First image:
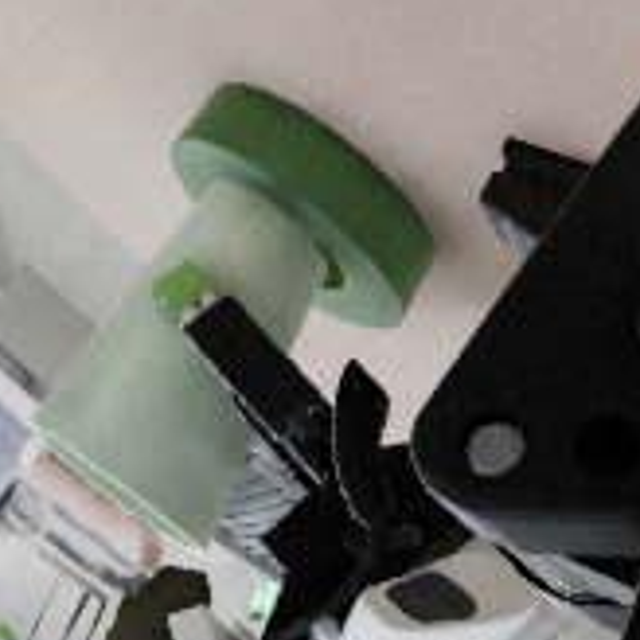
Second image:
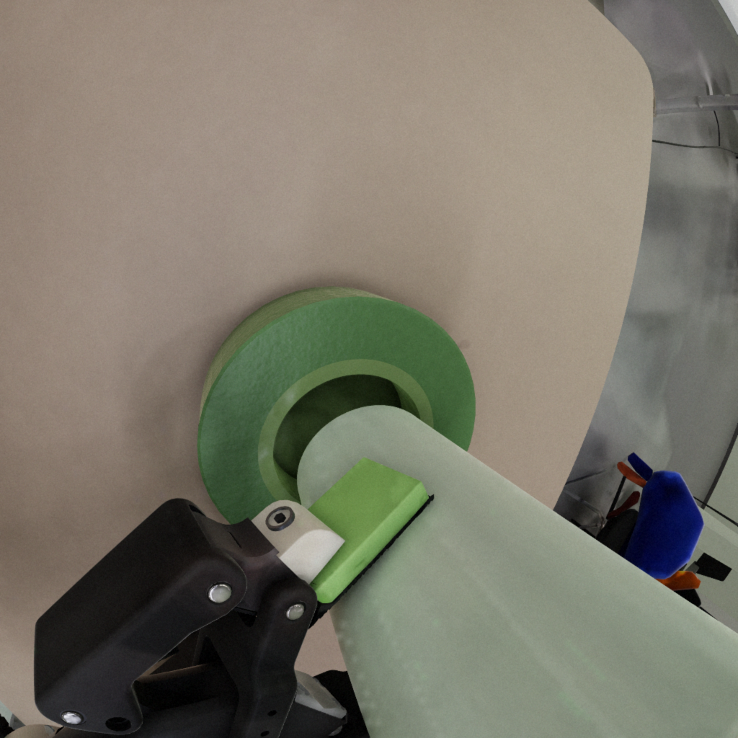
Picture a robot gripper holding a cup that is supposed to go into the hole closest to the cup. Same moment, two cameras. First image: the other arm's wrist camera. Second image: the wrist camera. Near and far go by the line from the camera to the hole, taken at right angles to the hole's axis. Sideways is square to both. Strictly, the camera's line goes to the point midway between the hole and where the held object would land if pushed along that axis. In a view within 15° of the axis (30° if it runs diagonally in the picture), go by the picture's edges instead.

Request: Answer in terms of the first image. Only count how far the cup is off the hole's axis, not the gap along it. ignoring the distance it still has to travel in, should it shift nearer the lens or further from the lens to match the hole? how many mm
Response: further from the lens, 10 mm
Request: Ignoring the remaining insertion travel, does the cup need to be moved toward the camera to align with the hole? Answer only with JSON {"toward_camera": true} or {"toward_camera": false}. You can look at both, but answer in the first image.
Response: {"toward_camera": false}
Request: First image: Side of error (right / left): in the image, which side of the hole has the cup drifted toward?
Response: Left
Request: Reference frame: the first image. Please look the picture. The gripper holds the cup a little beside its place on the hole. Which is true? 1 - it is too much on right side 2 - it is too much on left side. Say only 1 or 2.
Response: 2
